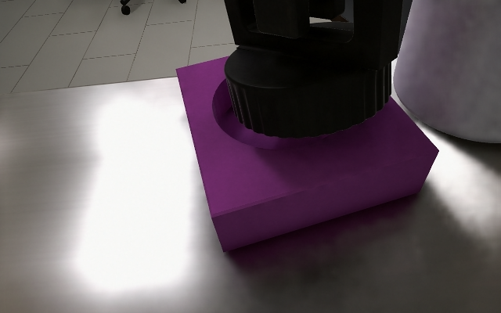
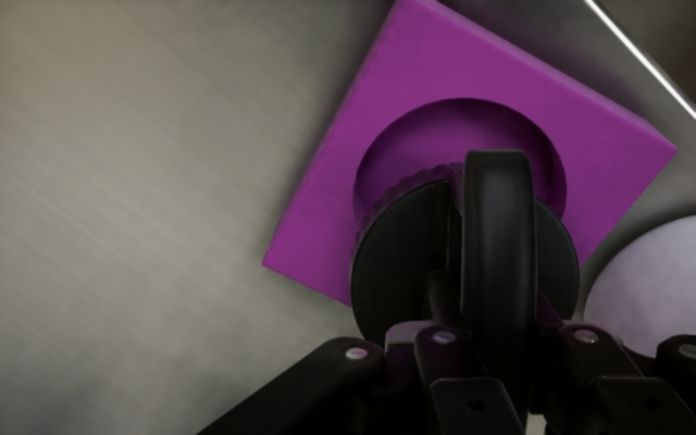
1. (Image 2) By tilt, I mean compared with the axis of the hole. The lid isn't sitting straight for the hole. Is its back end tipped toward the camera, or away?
Toward
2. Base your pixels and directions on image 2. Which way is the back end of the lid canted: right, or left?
It's canted right.
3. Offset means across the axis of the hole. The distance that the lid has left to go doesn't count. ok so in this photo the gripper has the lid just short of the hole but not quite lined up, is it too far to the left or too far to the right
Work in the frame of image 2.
too far to the left
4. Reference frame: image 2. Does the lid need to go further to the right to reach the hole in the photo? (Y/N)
Y
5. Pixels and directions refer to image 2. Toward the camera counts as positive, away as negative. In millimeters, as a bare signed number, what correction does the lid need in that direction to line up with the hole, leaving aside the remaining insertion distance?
17.9
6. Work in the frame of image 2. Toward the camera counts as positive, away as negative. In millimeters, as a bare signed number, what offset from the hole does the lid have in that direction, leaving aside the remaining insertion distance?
-17.9
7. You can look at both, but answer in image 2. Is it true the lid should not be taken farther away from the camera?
Yes
